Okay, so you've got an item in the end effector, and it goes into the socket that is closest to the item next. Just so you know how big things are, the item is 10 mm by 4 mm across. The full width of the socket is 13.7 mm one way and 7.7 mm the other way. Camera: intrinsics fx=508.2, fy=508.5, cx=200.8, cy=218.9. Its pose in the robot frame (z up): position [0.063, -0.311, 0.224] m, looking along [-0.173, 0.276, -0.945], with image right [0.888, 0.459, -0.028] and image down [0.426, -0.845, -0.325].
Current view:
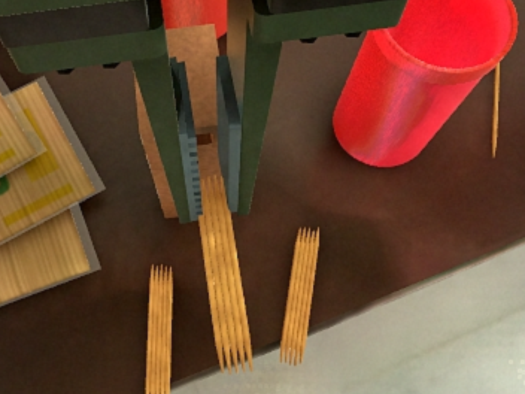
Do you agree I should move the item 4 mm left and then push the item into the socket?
Yes. It's already straight, so go ahead.

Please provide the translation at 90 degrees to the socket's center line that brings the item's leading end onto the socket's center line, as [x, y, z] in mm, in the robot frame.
[-3.1, -2.1, -0.9]

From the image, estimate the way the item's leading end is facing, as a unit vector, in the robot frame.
[-0.57, 0.82, 0.00]
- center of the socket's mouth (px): [192, 140]
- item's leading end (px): [208, 176]
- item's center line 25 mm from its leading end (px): [219, 251]
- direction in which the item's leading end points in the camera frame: [-0.13, -0.94, 0.33]

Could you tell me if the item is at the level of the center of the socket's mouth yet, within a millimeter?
no
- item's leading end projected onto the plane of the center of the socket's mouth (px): [203, 138]
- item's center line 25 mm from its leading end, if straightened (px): [218, 251]
